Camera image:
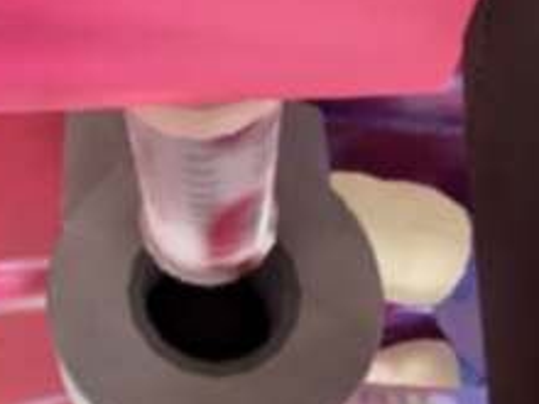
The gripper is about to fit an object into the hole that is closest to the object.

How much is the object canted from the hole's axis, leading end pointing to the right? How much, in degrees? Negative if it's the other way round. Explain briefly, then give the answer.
Leading end at (208,221)
50 mm back along its center line: (201,91)
If it were straight, that would be at (237,90)
The difference has a component of 34.4 px to the left
At about 7.87 px/mm, that's 34.4 / 7.87 = 4.4 mm
Its tail end leans asin(4.4 / 50) = 5° that way, so its leading end points to the right
Answer: 5
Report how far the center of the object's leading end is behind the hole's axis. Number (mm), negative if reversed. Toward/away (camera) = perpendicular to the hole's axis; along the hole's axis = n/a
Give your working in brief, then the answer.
Leading end at (208,221), hole at (214,291)
Gap along the axis ≈ 2.1 mm
Pushed straight in, it lands at (207,225)
Its miss has a component of 62.5 px away from the viewer
Scale that way ≈ 5.53 px/mm
Offset = 62.5 / 5.53 = 11.3 mm
Answer: 11.3
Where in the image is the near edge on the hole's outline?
(197,360)
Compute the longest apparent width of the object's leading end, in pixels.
136 px
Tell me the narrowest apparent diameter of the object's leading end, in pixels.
126 px
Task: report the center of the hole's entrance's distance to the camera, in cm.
18.2 cm
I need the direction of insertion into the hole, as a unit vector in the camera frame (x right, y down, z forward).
[0.04, 0.34, 0.94]
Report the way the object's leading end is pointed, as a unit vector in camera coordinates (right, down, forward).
[0.13, 0.34, 0.93]
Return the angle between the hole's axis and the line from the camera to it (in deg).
16°
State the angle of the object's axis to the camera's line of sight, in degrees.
20°
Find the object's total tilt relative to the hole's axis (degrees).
5°
